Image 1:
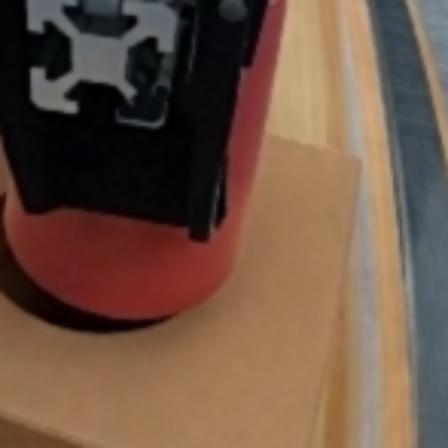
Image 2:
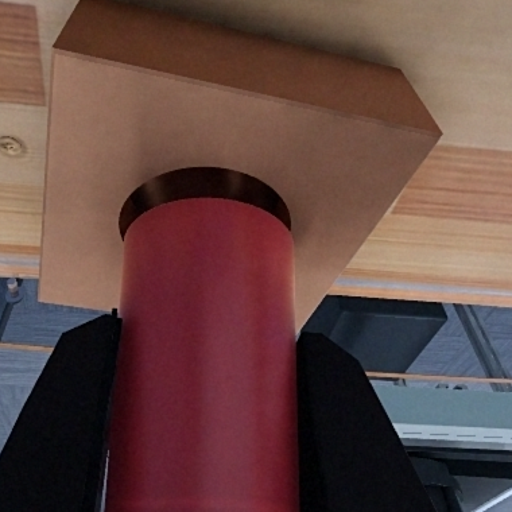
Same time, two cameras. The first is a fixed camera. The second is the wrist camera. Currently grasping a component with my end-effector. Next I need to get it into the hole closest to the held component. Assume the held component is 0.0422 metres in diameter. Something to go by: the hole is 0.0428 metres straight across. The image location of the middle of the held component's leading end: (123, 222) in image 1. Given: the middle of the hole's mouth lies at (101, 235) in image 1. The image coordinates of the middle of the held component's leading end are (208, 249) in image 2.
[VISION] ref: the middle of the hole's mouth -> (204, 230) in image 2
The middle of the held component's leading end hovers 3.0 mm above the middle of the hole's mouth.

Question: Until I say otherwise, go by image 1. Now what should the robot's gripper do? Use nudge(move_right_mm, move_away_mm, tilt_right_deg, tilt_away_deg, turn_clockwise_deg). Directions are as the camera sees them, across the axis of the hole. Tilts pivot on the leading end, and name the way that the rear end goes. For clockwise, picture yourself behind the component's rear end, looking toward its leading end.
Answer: nudge(-3.8, -0.7, -6, 2, 0)
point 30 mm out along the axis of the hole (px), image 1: (103, 99)
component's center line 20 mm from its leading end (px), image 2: (206, 330)
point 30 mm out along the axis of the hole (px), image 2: (203, 349)
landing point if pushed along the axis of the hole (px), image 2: (208, 239)
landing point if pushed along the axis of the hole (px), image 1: (122, 233)
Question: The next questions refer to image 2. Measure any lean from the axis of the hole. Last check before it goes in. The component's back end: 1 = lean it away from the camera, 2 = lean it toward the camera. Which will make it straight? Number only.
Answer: 2
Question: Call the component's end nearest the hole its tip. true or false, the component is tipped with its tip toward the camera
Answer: true
